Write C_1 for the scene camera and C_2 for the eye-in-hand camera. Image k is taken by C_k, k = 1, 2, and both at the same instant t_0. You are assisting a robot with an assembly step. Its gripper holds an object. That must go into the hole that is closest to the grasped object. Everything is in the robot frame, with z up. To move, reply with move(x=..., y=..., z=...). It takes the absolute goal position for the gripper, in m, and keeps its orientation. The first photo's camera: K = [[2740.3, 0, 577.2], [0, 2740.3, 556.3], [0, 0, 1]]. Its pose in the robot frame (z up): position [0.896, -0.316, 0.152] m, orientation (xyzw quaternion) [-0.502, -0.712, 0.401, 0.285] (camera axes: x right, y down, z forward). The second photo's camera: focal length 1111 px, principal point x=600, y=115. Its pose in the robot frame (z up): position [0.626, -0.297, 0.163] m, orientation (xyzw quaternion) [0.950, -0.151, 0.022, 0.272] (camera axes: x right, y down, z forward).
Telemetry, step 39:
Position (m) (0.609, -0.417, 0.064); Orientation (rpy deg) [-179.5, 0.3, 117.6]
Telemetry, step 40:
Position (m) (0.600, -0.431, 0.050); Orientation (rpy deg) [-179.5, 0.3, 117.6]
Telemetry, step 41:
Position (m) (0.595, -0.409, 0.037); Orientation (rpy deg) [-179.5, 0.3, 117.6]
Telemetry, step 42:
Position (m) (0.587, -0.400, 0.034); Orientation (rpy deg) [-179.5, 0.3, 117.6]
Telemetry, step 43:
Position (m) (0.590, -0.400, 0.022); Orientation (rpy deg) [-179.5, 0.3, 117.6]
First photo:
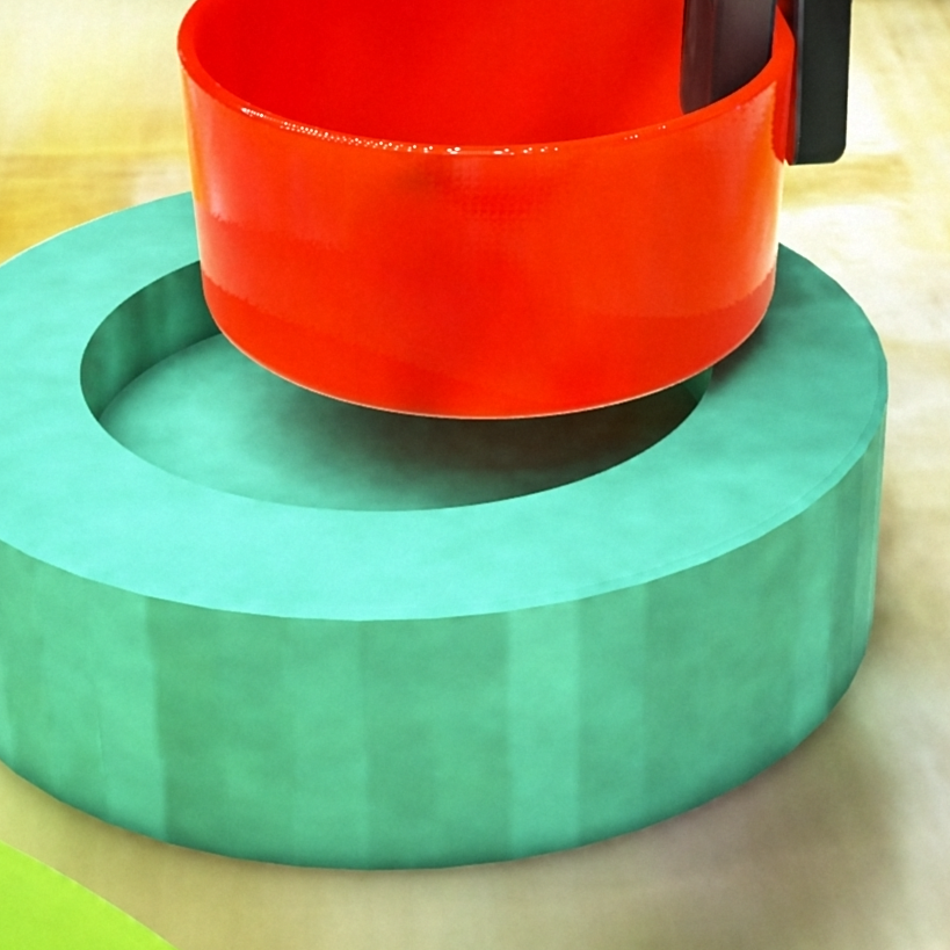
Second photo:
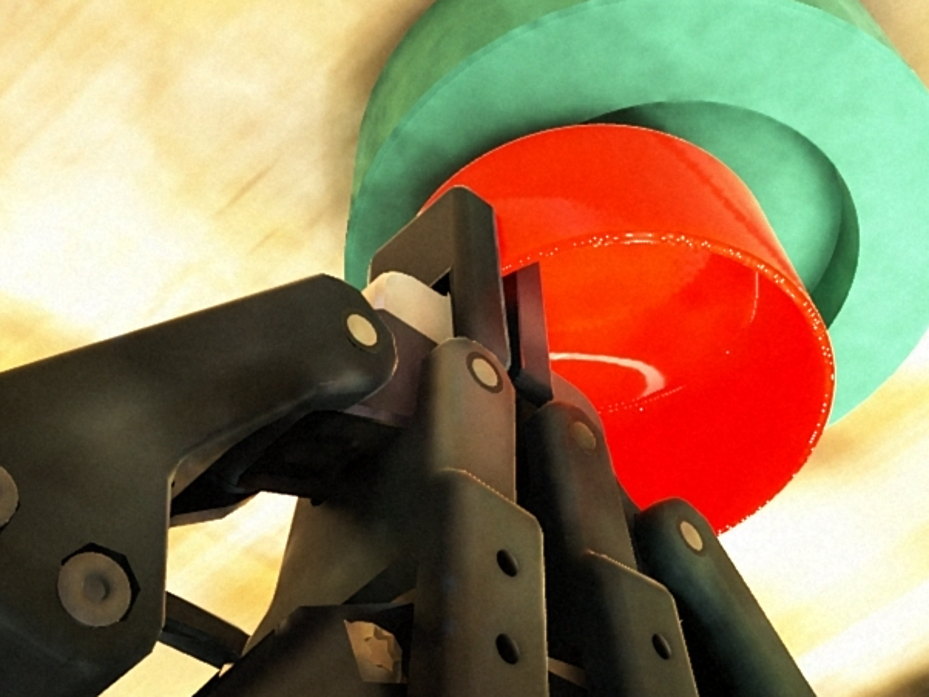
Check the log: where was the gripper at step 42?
(0.587, -0.400, 0.034)

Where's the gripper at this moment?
(0.590, -0.400, 0.022)
